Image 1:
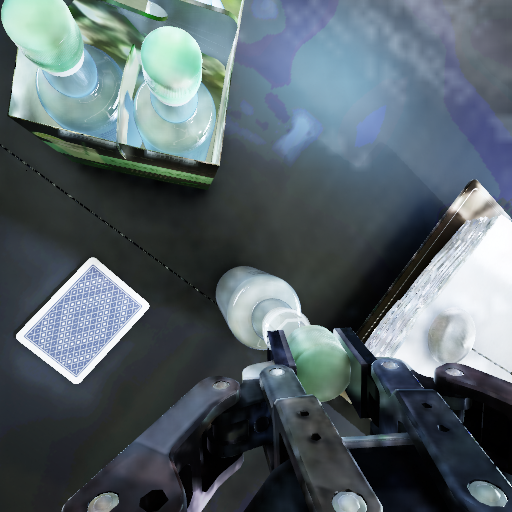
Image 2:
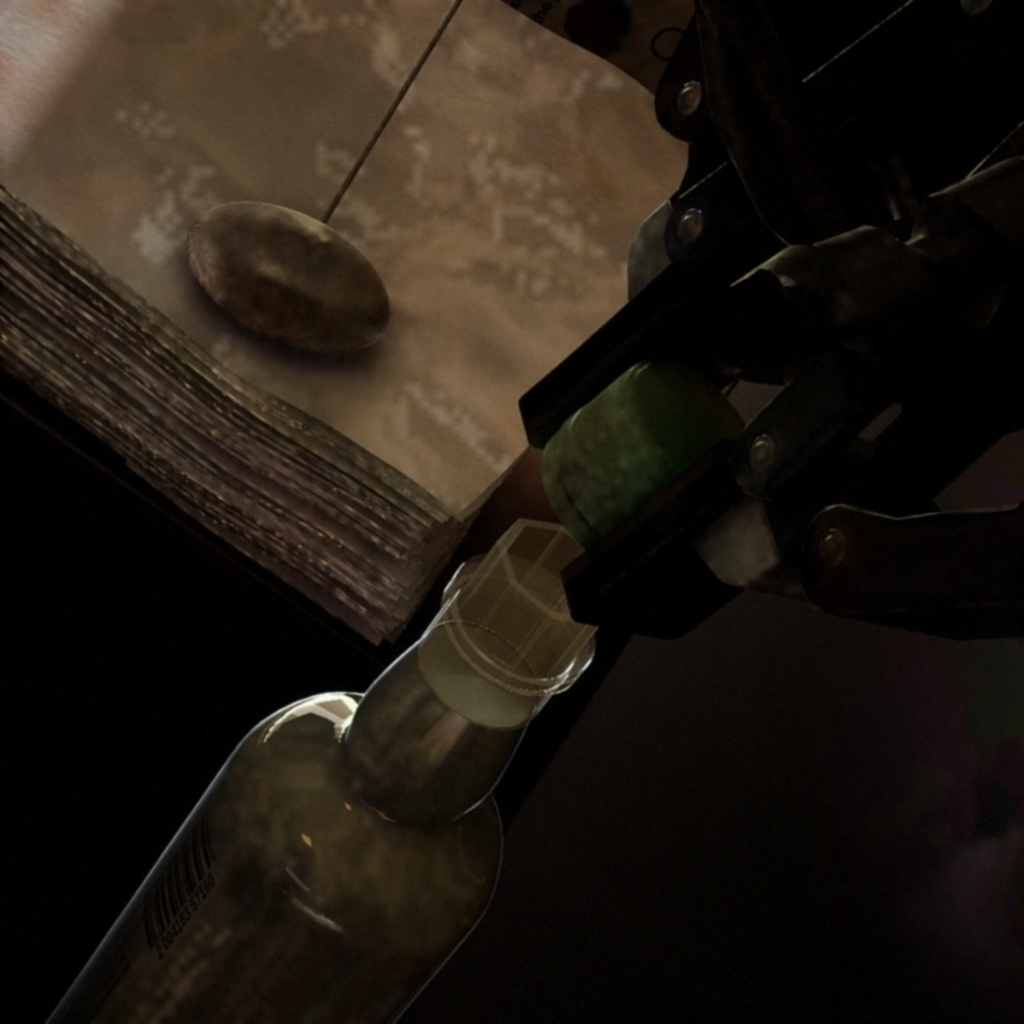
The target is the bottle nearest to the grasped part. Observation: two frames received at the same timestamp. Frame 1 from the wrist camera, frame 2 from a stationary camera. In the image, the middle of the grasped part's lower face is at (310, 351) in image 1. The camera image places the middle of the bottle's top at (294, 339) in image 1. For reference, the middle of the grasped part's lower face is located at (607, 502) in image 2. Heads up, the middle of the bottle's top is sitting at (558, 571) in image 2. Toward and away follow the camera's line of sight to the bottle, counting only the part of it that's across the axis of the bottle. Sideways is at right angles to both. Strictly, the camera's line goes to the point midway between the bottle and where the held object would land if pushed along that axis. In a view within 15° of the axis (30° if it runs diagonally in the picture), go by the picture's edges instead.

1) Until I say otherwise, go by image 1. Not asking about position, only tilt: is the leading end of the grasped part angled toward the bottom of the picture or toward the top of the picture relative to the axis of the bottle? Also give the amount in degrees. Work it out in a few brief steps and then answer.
Leading end at (310, 351)
20 mm back along its center line: (321, 374)
If it were straight, that would be at (327, 366)
The difference has a component of 7.2 px toward the bottom of the picture
At about 2.56 px/mm, that's 7.2 / 2.56 = 2.8 mm
Its tail end leans asin(2.8 / 20) = 8° that way, so its leading end points toward the top of the picture
Final answer: 8 degrees up
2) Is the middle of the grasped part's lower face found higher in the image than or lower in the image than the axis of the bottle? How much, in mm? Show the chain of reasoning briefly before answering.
Leading end at (310, 351), bottle at (294, 339)
Gap along the axis ≈ 12.2 mm
Pushed straight on, it lands at (301, 344)
Its miss has a component of 5.5 px toward the bottom of the picture
Scale that way ≈ 2.11 px/mm
Offset = 5.5 / 2.11 = 2.6 mm
Final answer: 2.6 mm lower
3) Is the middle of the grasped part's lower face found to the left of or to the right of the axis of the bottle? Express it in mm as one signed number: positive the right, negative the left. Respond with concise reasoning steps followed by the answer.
Leading end at (310, 351), bottle at (294, 339)
Gap along the axis ≈ 12.2 mm
Pushed straight on, it lands at (301, 344)
Its miss has a component of 7.2 px to the right
Scale that way ≈ 2.05 px/mm
Offset = 7.2 / 2.05 = 3.5 mm
Final answer: +3.5
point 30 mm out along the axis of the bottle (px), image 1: (316, 358)
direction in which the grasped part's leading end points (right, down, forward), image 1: [-0.07, -0.18, 0.98]
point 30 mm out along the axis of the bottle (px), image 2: (660, 437)
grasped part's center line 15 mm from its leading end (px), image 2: (673, 447)
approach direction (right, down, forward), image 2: [-0.47, 0.64, 0.61]
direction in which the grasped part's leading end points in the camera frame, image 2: [-0.61, 0.53, 0.59]
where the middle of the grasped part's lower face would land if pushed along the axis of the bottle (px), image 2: (567, 555)
